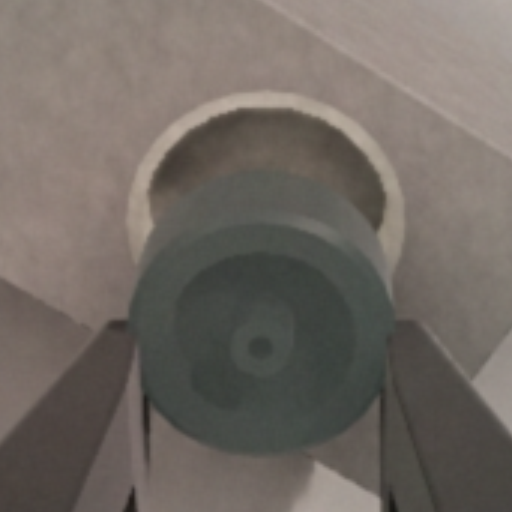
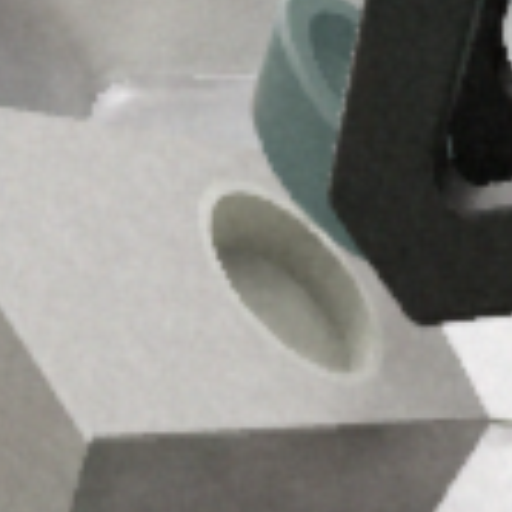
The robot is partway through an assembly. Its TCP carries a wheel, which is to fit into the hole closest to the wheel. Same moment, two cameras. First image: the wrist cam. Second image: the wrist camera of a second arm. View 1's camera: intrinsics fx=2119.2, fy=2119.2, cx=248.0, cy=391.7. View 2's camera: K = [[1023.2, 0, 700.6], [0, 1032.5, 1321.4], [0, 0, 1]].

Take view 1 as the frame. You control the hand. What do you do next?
It's lined up and straight, so push it straight in.
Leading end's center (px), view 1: (263, 288)
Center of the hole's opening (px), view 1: (265, 224)
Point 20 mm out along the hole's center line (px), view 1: (261, 317)
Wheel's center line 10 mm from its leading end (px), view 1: (261, 335)
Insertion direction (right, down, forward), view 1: [0.02, -0.44, 0.90]
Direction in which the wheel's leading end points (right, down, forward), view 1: [0.02, -0.42, 0.91]
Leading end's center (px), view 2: (338, 180)
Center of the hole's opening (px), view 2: (296, 284)
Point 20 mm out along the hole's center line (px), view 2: (357, 134)
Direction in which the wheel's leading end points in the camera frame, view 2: [-0.63, 0.17, 0.75]
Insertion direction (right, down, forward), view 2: [-0.66, 0.15, 0.74]
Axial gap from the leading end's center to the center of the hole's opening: 14.2 mm
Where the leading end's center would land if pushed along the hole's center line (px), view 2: (296, 284)
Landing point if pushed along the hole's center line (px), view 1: (265, 224)
